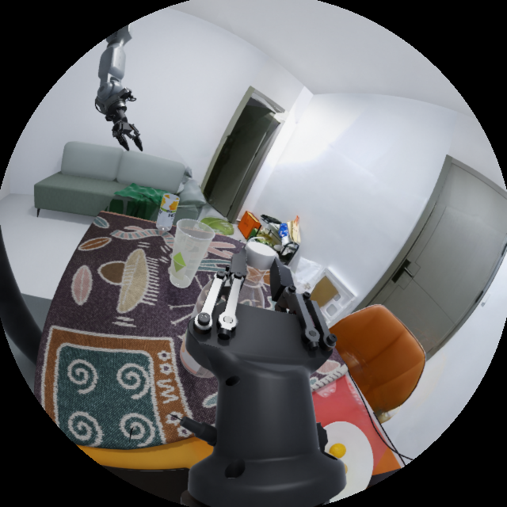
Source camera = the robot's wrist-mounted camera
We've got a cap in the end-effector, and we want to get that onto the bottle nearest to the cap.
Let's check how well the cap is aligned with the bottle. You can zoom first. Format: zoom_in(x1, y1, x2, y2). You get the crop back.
zoom_in(210, 220, 310, 320)
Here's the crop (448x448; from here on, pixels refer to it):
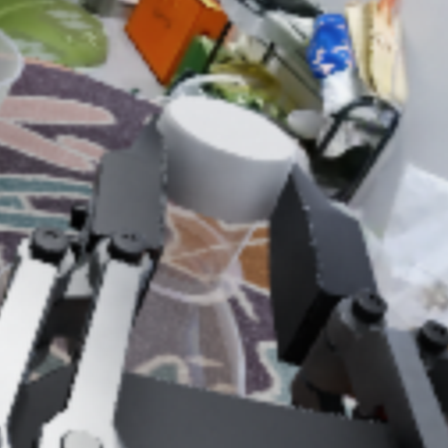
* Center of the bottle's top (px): x=176, y=243
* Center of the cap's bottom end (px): x=209, y=184
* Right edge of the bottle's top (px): x=243, y=280
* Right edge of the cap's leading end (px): x=273, y=211
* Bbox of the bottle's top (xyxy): [105, 195, 244, 296]
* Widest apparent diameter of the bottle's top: 153 px
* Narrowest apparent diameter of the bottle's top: 79 px
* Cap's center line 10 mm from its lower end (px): x=223, y=147
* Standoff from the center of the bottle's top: 16.5 mm
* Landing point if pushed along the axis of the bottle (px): x=180, y=237

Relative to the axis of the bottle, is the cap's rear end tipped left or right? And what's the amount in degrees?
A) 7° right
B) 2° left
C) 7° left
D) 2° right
C

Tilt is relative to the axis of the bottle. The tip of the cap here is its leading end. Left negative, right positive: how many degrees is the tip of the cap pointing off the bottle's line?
7°

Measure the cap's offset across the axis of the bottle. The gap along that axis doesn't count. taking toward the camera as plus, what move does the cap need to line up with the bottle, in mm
+3.2 mm

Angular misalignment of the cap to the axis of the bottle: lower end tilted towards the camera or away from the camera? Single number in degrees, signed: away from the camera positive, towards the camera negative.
-1
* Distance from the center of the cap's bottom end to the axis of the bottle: 3.2 mm
